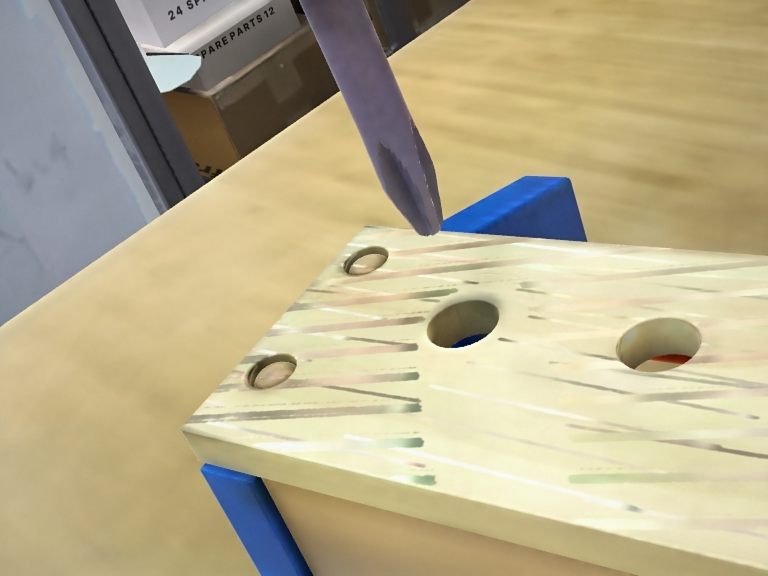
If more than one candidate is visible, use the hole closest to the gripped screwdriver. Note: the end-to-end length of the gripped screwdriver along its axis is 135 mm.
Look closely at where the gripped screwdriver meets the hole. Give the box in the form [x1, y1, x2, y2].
[290, 0, 710, 420]
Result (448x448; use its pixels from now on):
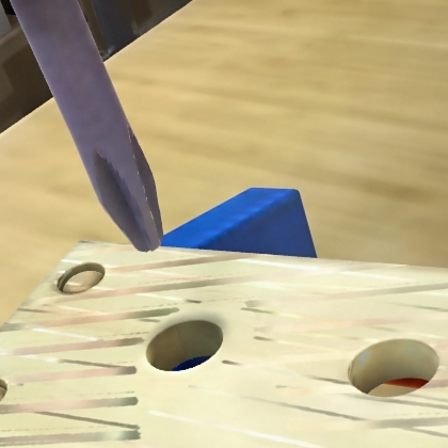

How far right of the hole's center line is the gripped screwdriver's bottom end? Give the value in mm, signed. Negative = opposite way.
0

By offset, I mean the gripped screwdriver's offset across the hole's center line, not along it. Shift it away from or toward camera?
Away

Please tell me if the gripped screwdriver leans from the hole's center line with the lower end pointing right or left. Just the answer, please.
right

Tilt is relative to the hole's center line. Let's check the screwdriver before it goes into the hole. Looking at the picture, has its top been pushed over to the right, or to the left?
Left

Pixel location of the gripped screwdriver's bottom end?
(151, 245)

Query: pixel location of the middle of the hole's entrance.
(184, 344)

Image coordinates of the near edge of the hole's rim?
(192, 367)

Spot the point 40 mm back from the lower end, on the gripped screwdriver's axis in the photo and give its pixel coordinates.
(62, 43)

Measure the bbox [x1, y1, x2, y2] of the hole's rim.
[146, 319, 222, 370]

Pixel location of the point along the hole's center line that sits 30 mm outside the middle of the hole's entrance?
(136, 210)

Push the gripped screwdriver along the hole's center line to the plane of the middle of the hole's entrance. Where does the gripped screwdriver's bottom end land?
(188, 350)

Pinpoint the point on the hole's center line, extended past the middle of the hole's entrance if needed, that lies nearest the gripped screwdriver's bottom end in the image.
(146, 239)

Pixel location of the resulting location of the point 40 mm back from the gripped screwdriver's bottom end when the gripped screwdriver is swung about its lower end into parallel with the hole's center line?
(76, 36)

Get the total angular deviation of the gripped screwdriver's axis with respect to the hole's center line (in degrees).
3°
